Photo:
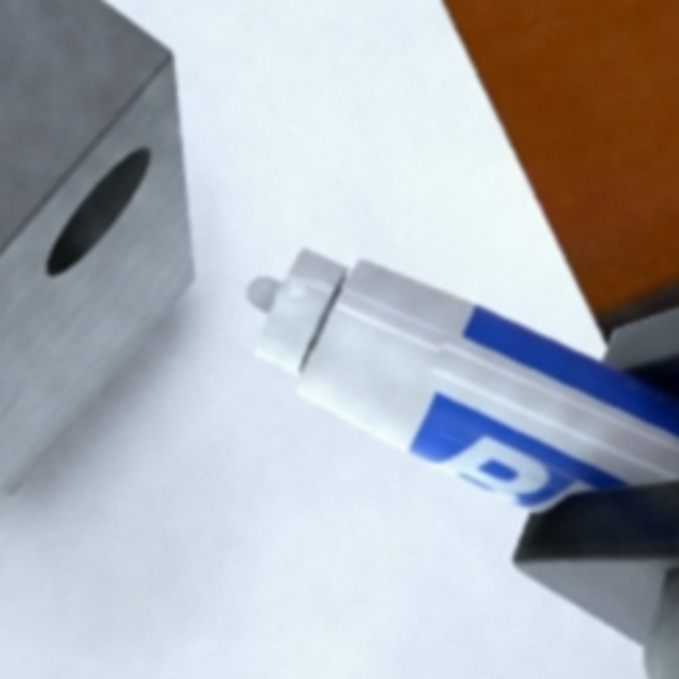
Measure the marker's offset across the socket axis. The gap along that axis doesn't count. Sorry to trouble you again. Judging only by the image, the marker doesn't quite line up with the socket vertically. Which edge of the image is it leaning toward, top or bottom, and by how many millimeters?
Top, 3.9 mm
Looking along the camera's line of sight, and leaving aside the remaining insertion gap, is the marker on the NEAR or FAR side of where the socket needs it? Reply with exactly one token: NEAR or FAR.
NEAR
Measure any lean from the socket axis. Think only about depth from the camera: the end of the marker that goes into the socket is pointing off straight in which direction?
Toward the camera
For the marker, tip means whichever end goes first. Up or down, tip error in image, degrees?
Down 13°
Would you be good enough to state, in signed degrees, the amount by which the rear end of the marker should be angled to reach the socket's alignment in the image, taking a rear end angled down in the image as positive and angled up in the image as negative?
+13°
